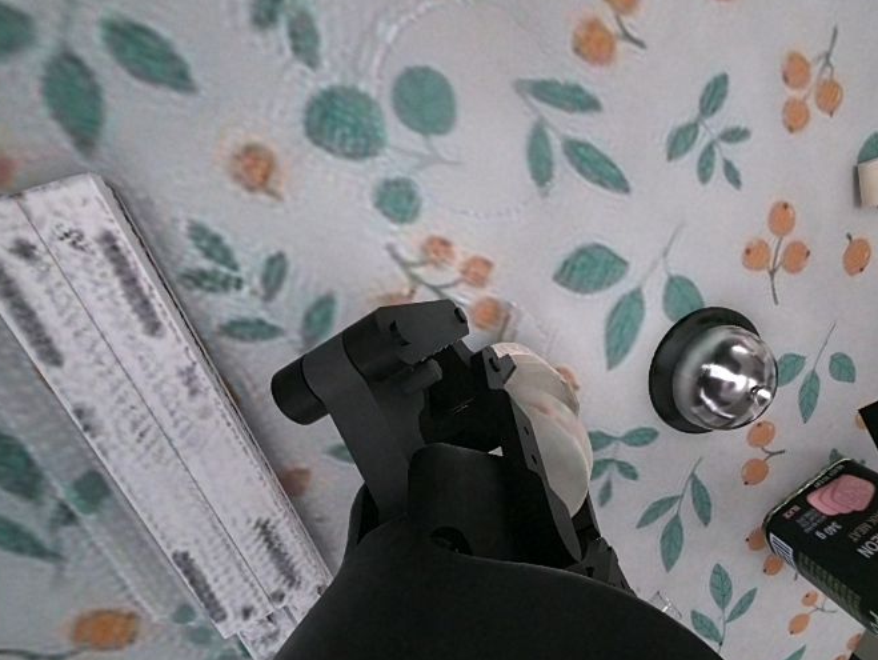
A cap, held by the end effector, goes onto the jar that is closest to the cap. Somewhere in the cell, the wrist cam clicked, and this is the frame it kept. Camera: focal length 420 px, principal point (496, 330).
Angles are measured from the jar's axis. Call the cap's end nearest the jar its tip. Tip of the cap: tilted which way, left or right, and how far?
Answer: 32.0° to the right
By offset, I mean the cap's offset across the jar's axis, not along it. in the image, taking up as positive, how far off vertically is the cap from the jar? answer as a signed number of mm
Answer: +2.9 mm
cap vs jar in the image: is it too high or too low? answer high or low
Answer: high
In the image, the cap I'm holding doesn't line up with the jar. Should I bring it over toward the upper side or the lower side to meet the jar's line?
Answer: lower
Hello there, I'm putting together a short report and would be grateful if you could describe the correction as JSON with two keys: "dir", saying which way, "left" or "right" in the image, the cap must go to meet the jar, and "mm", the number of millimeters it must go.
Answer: {"dir": "right", "mm": 15.6}
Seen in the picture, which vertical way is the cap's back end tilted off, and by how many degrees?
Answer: Down, 6.4°
